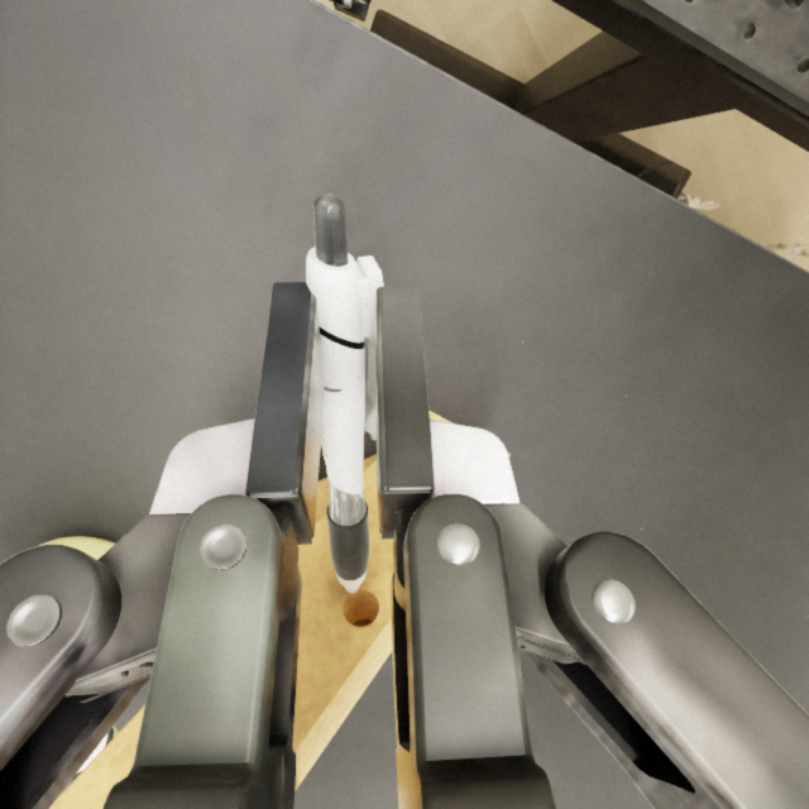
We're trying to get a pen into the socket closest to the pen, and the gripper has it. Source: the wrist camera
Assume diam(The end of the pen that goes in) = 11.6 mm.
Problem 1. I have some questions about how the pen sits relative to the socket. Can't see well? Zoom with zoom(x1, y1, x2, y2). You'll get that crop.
zoom(310, 530, 440, 660)
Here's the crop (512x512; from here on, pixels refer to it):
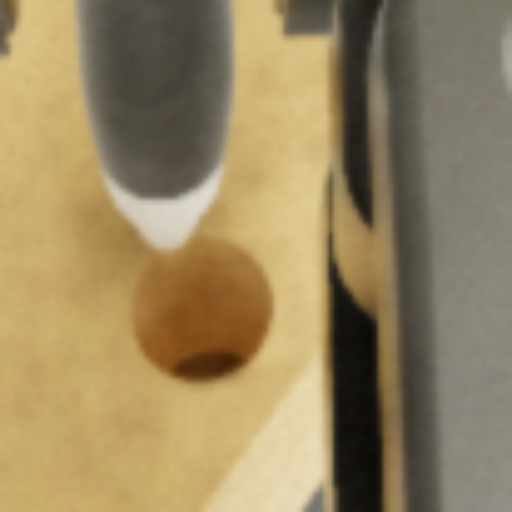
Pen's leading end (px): (167, 229)
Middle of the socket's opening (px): (202, 307)
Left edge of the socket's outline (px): (130, 320)
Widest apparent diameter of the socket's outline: 147 px
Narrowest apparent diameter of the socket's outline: 139 px
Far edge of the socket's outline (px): (193, 238)
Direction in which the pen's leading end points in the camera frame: [-0.05, 0.67, 0.74]
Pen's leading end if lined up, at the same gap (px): (201, 304)
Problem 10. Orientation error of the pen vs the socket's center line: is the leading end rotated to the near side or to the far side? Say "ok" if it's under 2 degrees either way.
ok
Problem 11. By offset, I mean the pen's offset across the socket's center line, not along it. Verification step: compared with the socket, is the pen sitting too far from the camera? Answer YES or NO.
YES
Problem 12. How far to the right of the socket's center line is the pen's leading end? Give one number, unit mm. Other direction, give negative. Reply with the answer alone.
-2
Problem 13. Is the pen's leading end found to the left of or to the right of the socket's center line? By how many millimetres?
2 mm left
